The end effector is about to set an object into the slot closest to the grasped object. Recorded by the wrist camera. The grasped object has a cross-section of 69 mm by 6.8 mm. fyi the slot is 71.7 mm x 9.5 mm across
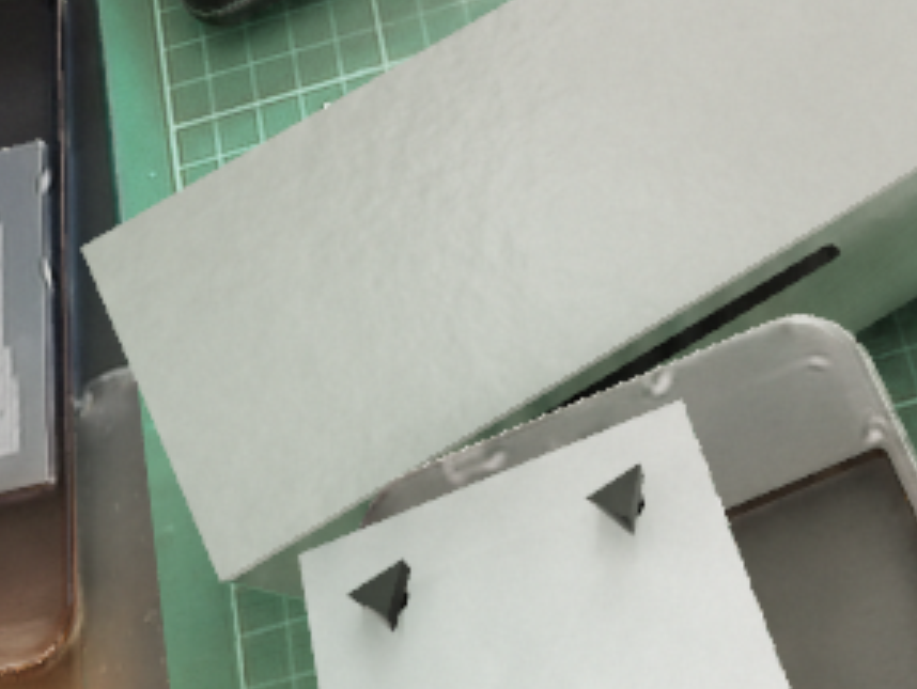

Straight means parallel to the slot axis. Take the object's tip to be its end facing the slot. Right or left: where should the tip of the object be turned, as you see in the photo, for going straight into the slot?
left
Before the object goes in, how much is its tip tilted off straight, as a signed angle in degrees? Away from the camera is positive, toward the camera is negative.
+6°
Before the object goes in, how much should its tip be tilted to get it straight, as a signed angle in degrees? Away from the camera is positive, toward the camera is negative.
-6°
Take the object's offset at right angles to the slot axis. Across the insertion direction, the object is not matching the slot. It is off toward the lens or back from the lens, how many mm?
Toward the lens, 37.6 mm.
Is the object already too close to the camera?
Yes
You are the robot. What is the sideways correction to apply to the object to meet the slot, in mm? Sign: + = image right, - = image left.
+8.4 mm
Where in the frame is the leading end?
(589, 395)
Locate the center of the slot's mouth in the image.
(642, 364)
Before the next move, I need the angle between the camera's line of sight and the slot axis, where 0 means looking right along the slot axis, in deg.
74°
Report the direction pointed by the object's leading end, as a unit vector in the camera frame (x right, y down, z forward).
[-0.34, -0.81, 0.49]
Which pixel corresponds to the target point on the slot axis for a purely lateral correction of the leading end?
(676, 423)
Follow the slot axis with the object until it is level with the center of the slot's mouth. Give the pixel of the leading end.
(551, 325)
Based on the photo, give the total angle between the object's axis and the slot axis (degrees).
10°
